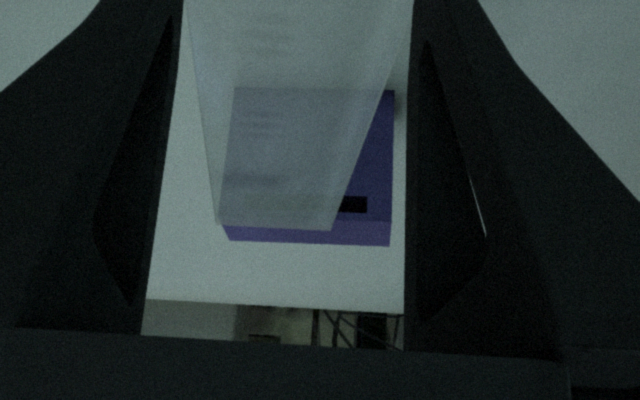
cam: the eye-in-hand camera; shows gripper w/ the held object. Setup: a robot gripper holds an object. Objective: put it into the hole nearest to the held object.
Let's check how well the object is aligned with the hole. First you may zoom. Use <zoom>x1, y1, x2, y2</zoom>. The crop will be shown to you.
<zoom>80, 0, 460, 380</zoom>
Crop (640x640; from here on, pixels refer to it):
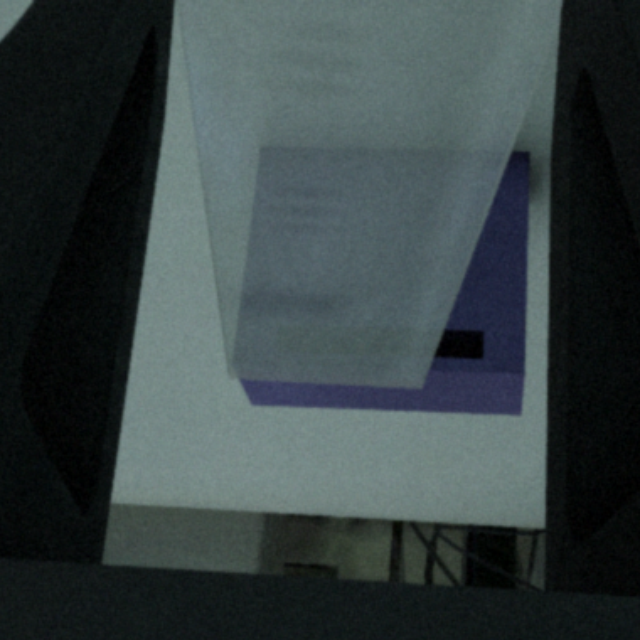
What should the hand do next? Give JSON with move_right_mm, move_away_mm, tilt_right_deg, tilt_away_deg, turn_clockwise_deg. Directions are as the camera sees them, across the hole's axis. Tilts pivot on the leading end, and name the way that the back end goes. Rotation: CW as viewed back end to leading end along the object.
{"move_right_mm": 13.9, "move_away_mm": 8.7, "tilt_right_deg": -8, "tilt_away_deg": 7, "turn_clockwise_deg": 2}
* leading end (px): (326, 379)
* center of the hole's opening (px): (379, 341)
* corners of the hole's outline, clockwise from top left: (278, 324), (484, 330), (483, 359), (275, 351)
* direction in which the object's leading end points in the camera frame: [-0.10, 0.33, 0.94]
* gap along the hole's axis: 0.006 m
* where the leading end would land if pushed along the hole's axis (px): (329, 389)
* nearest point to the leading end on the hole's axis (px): (377, 330)
